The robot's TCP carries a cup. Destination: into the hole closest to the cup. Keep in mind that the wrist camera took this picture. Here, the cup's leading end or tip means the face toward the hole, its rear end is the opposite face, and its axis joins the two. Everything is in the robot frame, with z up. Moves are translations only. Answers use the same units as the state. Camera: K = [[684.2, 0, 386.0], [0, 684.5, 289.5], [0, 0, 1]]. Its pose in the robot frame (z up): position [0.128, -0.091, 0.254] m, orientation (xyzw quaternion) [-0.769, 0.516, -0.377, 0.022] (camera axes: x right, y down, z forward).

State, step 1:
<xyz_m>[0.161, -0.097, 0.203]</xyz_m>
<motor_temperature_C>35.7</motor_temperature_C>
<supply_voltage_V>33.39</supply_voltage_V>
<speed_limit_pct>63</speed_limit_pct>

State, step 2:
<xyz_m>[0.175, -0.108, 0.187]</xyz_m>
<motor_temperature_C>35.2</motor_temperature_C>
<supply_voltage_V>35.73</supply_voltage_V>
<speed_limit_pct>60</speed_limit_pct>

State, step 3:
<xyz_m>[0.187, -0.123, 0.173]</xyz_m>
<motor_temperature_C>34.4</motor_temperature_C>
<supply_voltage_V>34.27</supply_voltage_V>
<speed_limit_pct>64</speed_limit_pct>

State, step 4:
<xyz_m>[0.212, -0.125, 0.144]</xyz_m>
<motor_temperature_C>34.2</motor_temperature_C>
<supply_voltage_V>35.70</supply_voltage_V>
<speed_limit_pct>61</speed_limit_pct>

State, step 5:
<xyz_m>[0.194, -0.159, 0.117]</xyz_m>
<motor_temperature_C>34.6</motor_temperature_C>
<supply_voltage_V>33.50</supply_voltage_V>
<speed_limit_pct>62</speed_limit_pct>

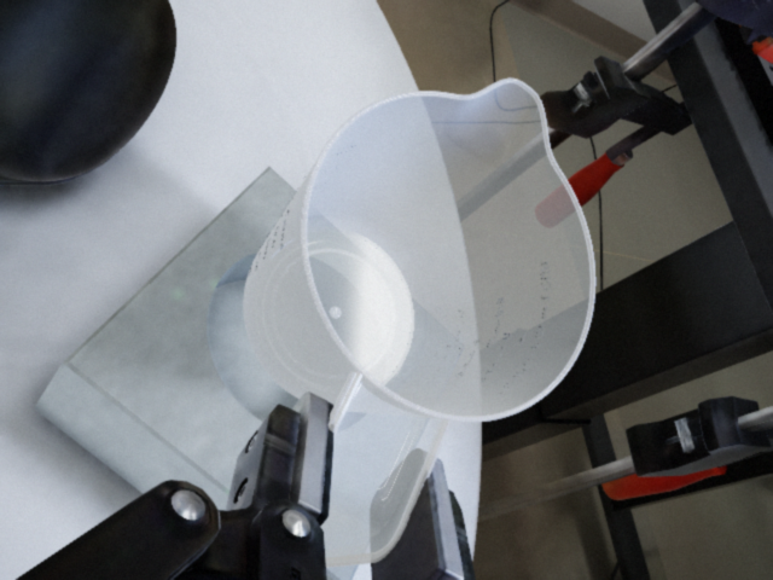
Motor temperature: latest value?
34.6 C

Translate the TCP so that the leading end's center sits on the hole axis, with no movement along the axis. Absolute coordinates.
[0.194, -0.159, 0.117]

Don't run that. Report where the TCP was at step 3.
[0.187, -0.123, 0.173]
